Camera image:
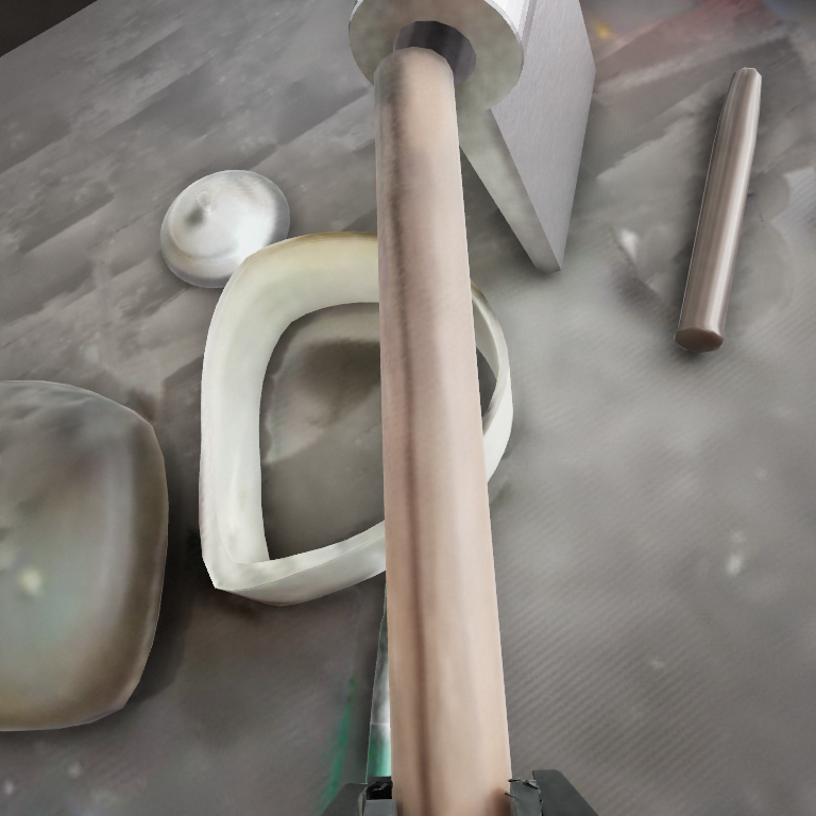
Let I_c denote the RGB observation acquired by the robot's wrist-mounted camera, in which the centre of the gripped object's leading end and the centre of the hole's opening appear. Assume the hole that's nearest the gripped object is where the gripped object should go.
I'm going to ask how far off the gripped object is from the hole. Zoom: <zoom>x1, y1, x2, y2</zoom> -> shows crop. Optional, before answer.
<zoom>100, 0, 580, 480</zoom>
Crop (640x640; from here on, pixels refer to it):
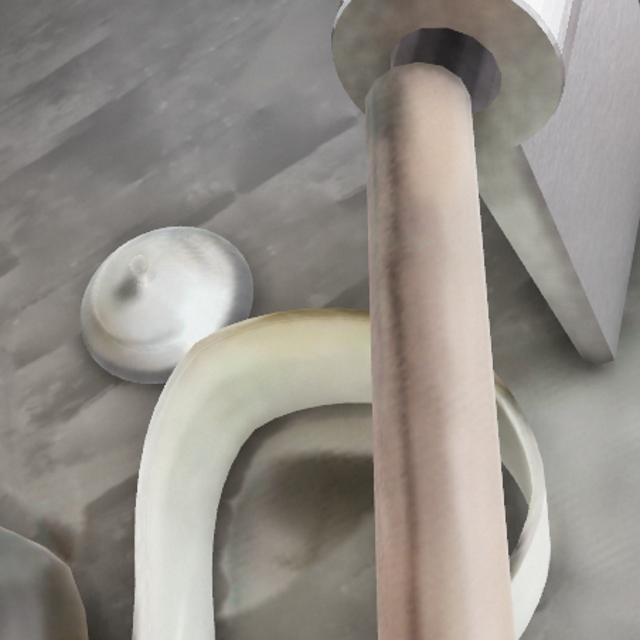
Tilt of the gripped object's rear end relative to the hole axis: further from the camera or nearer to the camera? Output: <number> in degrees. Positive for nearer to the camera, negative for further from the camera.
9
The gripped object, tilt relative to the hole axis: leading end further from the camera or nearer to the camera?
Further
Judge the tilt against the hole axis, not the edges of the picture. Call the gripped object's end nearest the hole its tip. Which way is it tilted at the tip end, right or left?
left
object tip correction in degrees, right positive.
13
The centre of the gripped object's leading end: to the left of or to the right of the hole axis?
Left
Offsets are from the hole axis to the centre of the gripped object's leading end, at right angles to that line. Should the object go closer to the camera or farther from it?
Closer
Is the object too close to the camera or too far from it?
Too far
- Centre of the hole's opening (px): (445, 74)
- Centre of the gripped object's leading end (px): (417, 107)
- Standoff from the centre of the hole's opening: 4.4 mm
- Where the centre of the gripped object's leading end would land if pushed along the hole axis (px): (426, 73)
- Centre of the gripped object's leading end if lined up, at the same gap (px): (436, 107)
